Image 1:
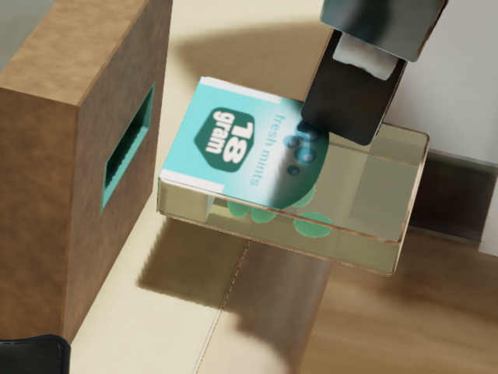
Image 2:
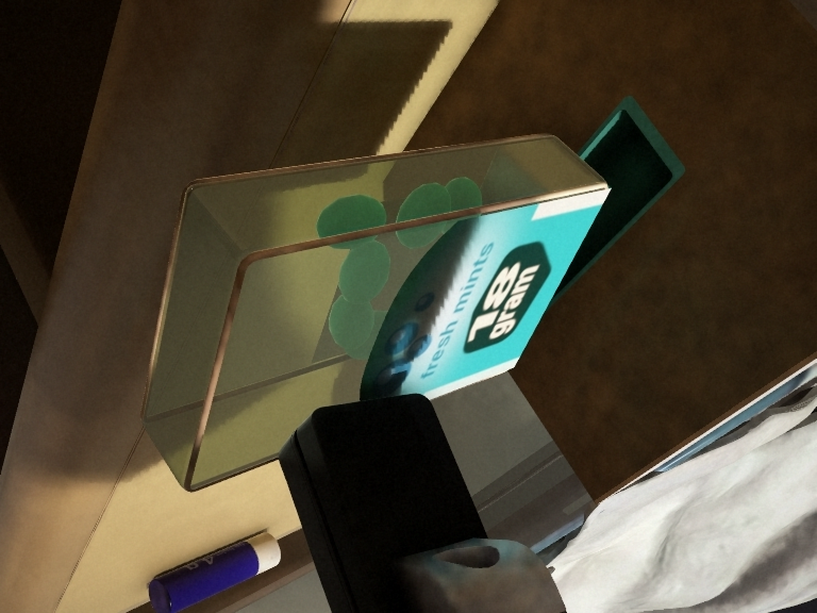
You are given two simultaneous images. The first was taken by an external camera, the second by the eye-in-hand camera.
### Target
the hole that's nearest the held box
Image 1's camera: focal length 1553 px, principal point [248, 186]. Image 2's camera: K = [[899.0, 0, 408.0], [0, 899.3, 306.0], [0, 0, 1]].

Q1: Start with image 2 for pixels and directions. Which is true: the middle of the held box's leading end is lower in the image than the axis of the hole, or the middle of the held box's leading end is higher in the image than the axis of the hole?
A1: Lower

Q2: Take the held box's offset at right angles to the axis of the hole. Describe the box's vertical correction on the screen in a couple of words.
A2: Move it up

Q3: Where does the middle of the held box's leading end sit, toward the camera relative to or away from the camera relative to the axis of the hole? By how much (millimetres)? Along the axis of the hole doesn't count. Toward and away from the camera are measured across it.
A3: Toward, 0.5 mm

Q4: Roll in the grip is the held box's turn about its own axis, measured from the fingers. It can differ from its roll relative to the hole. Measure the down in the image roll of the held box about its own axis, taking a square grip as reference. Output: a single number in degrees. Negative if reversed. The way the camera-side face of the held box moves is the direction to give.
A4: -16

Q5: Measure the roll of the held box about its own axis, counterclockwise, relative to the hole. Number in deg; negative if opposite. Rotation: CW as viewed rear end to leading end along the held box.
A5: +14

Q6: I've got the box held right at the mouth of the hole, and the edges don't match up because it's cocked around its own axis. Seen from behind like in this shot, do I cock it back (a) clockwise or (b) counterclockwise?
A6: a

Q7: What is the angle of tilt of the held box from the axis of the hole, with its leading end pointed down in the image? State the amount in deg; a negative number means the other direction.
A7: +1
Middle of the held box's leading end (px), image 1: [179, 143]
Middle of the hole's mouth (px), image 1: [128, 145]
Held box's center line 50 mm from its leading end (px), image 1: [348, 186]
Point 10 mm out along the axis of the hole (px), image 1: [161, 153]
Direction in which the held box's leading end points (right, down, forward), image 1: [-0.96, -0.25, 0.13]
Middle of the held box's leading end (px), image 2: [532, 257]
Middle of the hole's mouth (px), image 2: [574, 220]
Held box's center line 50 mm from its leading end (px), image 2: [299, 323]
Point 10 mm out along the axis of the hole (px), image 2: [540, 230]
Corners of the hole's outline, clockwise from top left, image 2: [622, 106], [676, 174], [533, 317], [492, 258]
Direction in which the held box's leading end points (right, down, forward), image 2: [0.74, -0.22, 0.64]
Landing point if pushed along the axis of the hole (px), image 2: [582, 241]
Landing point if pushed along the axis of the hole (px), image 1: [130, 131]
